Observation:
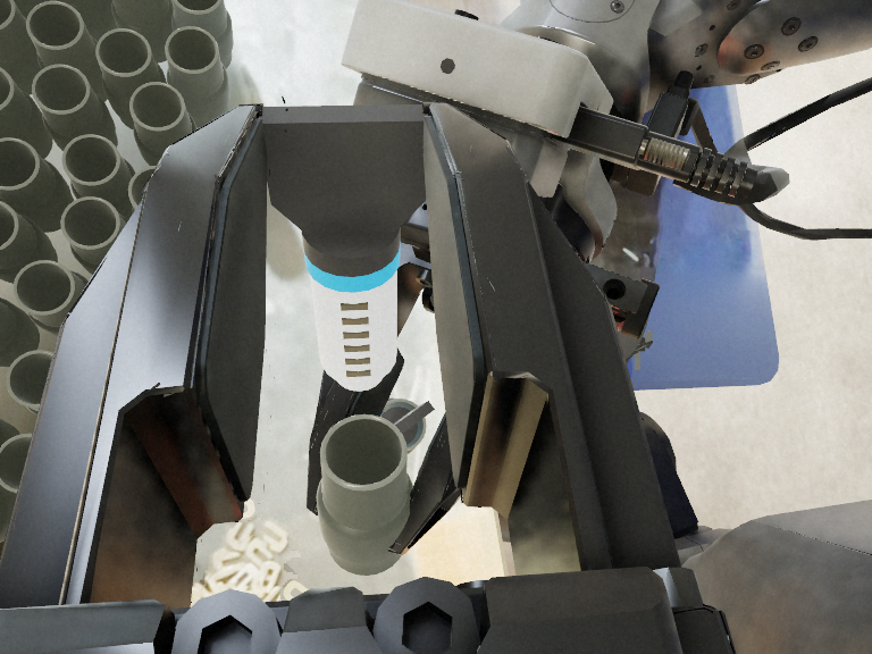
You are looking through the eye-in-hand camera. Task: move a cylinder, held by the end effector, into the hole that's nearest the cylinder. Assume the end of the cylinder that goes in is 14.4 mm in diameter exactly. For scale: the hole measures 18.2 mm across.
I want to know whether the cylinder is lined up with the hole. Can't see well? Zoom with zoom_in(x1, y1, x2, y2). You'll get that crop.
zoom_in(130, 124, 660, 654)
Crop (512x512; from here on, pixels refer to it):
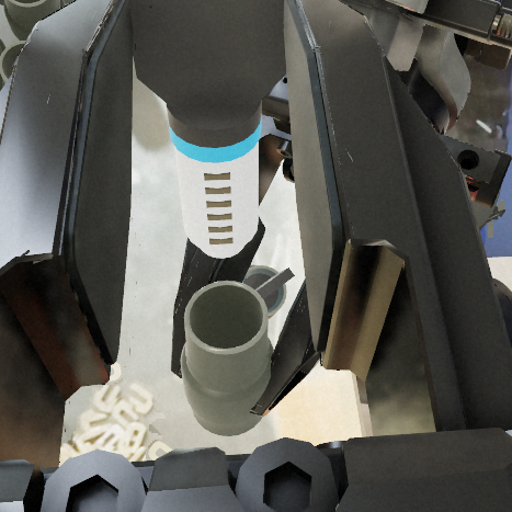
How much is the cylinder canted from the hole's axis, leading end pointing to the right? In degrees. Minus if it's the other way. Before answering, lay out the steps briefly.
Leading end at (222, 238)
50 mm back along its center line: (210, 36)
If it were straight, that would be at (211, 38)
The difference has a component of 1.4 px to the left
At about 6.71 px/mm, that's 1.4 / 6.71 = 0.2 mm
Its tail end leans asin(0.2 / 50) = 0° that way
So: 0
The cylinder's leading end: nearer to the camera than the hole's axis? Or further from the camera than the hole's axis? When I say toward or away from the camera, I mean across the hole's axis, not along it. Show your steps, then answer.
Leading end at (222, 238), hole at (226, 314)
Gap along the axis ≈ 39.4 mm
Pushed straight in, it lands at (227, 334)
Its miss has a component of 20.2 px nearer to the camera
Scale that way ≈ 3.57 px/mm
Offset = 20.2 / 3.57 = 5.7 mm
So: nearer
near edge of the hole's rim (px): (228, 348)
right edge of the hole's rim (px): (263, 312)
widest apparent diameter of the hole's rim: 74 px
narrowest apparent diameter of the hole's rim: 64 px
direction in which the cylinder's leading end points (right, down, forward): [-0.04, 0.65, 0.76]
